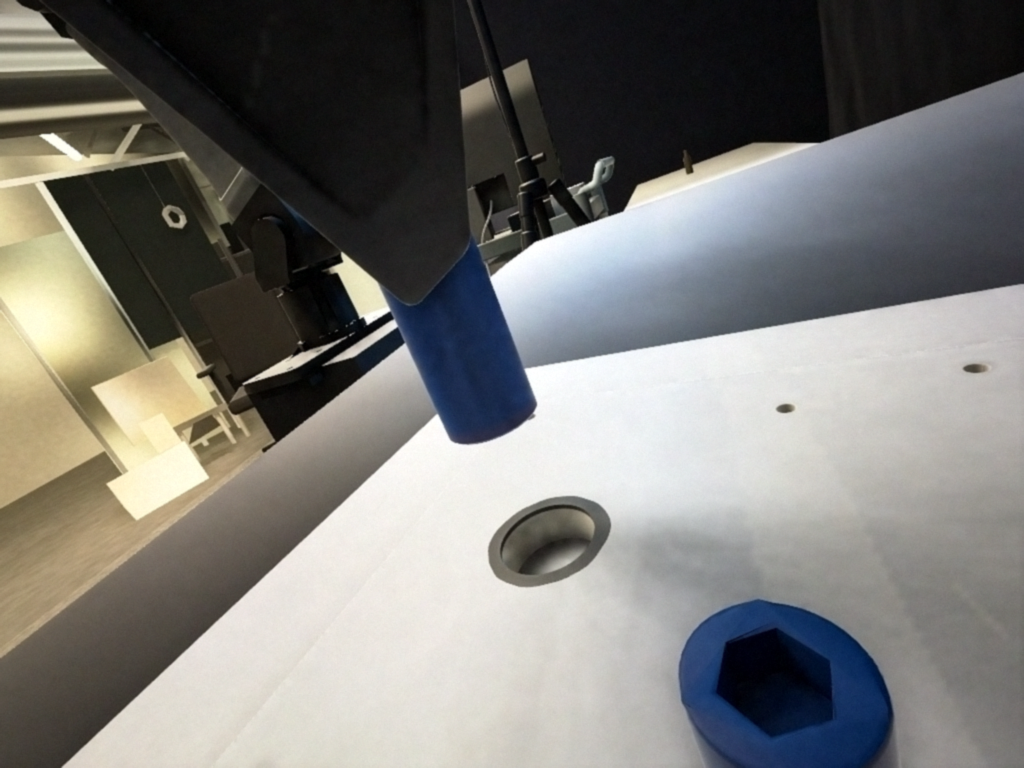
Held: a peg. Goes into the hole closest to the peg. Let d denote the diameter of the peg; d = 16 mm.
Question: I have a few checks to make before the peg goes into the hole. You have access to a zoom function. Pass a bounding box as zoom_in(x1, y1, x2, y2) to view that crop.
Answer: zoom_in(290, 270, 720, 700)
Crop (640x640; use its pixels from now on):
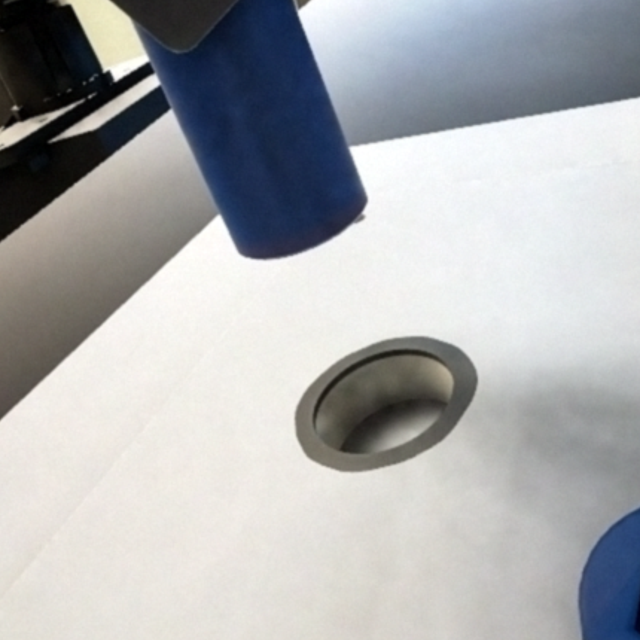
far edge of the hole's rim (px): (364, 357)
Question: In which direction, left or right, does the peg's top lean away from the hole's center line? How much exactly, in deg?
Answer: 0°
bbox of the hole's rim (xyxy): [312, 349, 453, 454]
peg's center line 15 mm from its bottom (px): (252, 104)
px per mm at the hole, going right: 8.6
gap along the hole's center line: 2.1 cm
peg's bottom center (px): (302, 223)
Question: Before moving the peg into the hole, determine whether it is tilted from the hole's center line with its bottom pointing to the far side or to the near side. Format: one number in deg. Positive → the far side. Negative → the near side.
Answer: -1
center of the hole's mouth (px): (381, 397)
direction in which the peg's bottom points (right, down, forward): [0.35, 0.88, 0.32]
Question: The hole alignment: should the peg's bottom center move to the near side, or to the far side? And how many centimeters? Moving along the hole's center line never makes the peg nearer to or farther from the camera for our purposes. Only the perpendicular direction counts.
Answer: 0.6 cm to the near side
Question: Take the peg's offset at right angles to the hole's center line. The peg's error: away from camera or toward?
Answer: Away from the camera.
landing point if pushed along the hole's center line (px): (364, 370)
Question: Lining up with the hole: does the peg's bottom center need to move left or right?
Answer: right
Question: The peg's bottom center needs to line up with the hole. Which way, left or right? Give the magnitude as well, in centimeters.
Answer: 0.1 cm right
